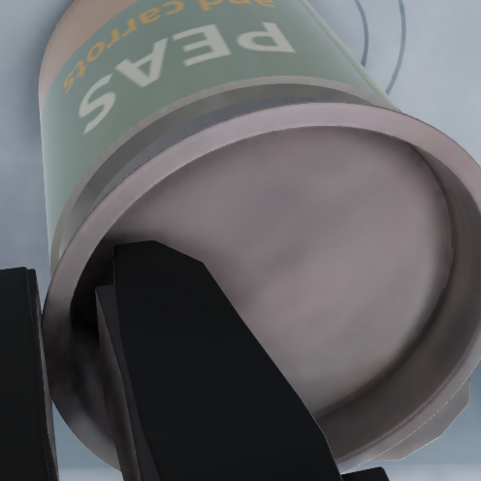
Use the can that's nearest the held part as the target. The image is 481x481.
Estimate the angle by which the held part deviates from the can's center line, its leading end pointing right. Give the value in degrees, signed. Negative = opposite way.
-3
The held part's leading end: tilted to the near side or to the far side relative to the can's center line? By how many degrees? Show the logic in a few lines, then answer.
Leading end at (266, 282)
10 mm back along its center line: (287, 325)
If it were straight, that would be at (287, 332)
The difference has a component of 5.5 px to the near side
At about 4.76 px/mm, that's 5.5 / 4.76 = 1.2 mm
Its rear end leans asin(1.2 / 10) = 7° that way, so its leading end points to the far side
So: far side, 7 degrees
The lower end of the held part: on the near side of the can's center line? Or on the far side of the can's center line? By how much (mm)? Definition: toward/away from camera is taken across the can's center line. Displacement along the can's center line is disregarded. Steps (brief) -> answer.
Leading end at (266, 282), can at (253, 254)
Gap along the axis ≈ 7.6 mm
Pushed straight in, it lands at (253, 249)
Its miss has a component of 4.3 px to the near side
Scale that way ≈ 4.6 px/mm
Offset = 4.3 / 4.6 = 0.9 mm
So: near side, 0.9 mm
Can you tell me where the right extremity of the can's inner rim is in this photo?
(432, 181)
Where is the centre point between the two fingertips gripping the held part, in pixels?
(72, 332)
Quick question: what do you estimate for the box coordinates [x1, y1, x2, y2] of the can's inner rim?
[59, 83, 433, 384]
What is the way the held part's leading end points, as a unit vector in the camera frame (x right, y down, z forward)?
[-0.22, -0.46, 0.86]
